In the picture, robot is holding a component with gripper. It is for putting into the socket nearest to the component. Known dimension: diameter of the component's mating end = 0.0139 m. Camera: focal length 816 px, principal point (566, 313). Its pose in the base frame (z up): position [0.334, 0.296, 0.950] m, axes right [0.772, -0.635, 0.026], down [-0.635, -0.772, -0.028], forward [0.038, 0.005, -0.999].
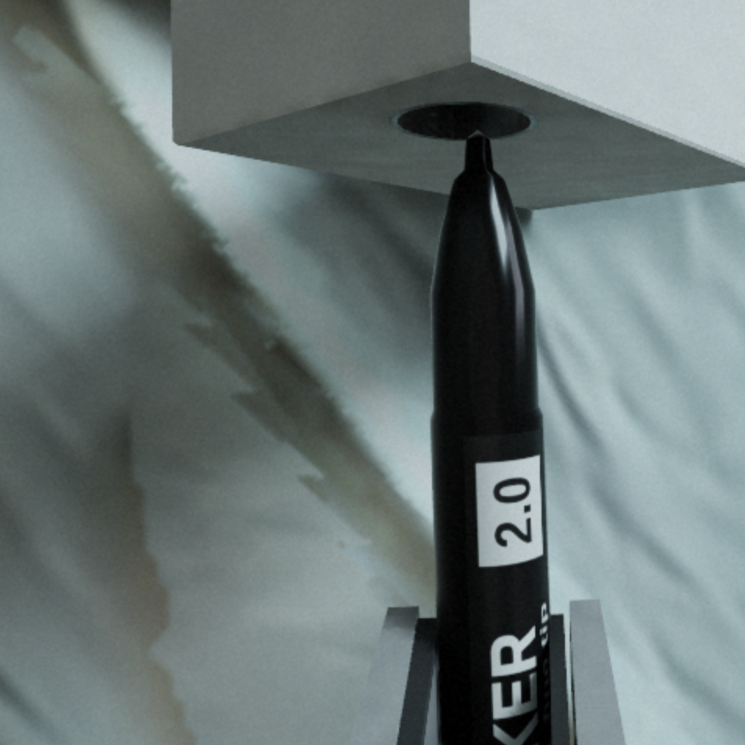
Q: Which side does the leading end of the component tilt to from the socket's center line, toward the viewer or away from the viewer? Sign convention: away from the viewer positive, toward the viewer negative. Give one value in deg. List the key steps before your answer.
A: If it were straight, the component would be seen about 76° from end-on
It's seen about 76° from end-on
Its tail end leans 76 - 76 = 0°
=> 0
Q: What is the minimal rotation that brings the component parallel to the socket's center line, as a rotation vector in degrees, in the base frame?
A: [0, 0, -1]
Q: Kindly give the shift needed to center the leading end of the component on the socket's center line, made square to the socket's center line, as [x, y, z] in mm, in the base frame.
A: [-1.3, 1.0, 0.7]
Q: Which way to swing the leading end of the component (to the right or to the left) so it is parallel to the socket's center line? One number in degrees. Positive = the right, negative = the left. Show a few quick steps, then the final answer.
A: Leading end at (477, 129)
50 mm back along its center line: (489, 506)
If it were straight, that would be at (486, 507)
The difference has a component of 3.9 px to the right
At about 7.63 px/mm, that's 3.9 / 7.63 = 0.5 mm
Its tail end leans asin(0.5 / 50) = 1° that way, so its leading end points to the left
=> 1
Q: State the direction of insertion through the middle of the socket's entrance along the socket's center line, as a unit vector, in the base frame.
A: [0.62, 0.79, 0.00]
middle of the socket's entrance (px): (464, 123)
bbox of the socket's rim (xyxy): [397, 104, 531, 139]
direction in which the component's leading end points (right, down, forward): [-0.03, -1.00, 0.02]
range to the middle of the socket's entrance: 11.2 cm
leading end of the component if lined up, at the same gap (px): (464, 128)
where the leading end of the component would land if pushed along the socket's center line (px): (477, 124)
